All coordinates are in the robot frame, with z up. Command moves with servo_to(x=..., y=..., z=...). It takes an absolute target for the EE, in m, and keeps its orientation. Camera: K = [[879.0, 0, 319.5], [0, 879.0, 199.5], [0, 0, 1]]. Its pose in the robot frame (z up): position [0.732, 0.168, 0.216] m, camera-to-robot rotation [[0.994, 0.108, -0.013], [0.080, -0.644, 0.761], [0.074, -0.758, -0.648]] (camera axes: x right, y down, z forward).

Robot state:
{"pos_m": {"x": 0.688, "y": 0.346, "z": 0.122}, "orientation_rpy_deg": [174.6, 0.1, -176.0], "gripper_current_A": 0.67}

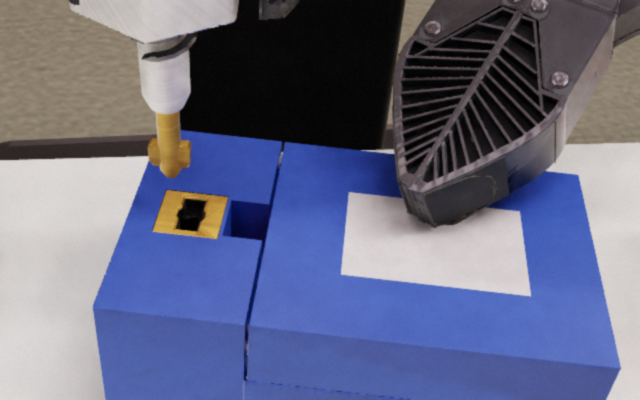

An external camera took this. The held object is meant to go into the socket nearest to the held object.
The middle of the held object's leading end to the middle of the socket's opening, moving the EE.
servo_to(x=0.693, y=0.344, z=0.111)
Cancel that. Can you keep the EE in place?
servo_to(x=0.688, y=0.346, z=0.122)
